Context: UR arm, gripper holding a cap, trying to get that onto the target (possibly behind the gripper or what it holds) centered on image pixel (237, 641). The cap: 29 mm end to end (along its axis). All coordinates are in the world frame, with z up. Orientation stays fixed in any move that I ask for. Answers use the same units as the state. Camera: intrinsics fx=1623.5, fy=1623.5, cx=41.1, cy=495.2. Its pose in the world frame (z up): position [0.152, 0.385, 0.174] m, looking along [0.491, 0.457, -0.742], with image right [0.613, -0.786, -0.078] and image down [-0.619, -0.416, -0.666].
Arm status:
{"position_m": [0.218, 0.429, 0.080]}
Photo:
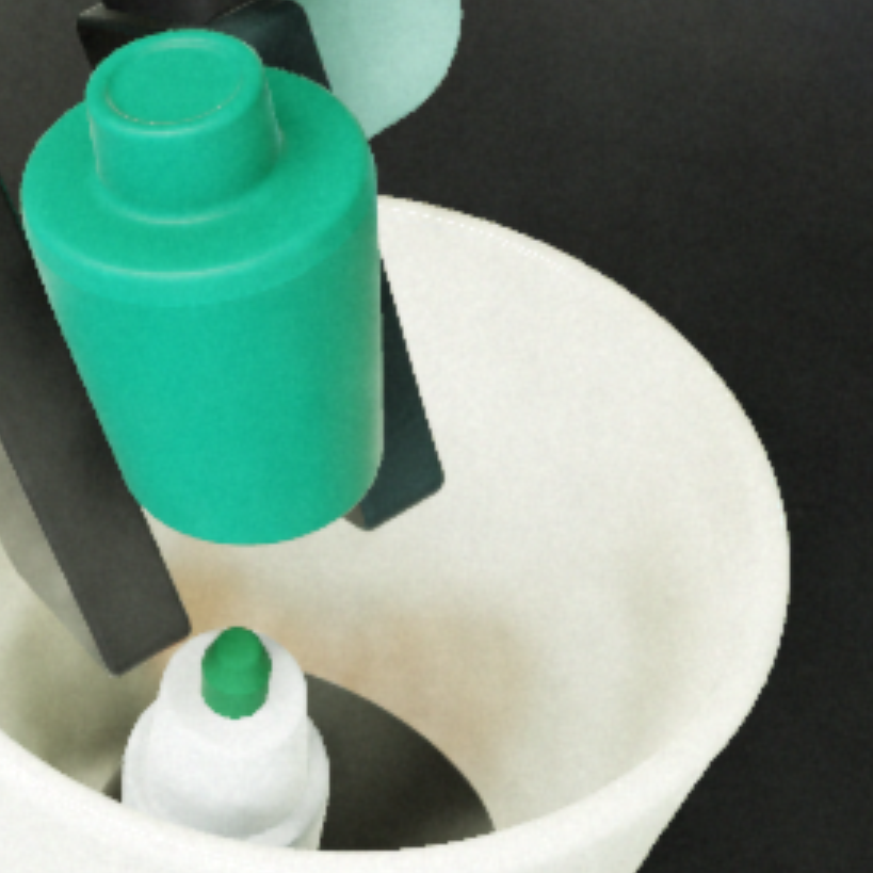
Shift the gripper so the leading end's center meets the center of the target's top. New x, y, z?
[0.217, 0.429, 0.060]

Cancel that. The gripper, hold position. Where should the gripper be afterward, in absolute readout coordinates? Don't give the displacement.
[0.218, 0.429, 0.080]
